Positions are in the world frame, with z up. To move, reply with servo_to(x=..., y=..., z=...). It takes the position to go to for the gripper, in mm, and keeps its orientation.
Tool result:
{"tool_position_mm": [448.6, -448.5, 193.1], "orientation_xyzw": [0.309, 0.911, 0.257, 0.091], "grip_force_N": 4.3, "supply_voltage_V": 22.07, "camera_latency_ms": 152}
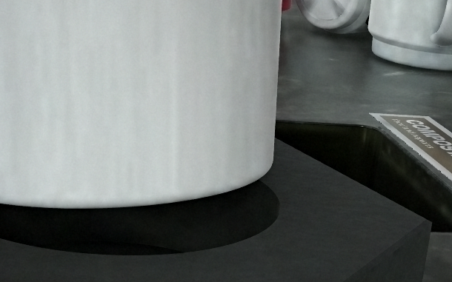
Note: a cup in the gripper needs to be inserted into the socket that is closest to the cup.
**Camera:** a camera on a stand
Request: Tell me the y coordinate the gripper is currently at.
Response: -448.5
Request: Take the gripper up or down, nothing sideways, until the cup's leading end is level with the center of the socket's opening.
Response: servo_to(x=448.6, y=-448.5, z=188.5)
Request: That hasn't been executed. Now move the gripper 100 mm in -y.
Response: servo_to(x=448.6, y=-548.5, z=193.1)
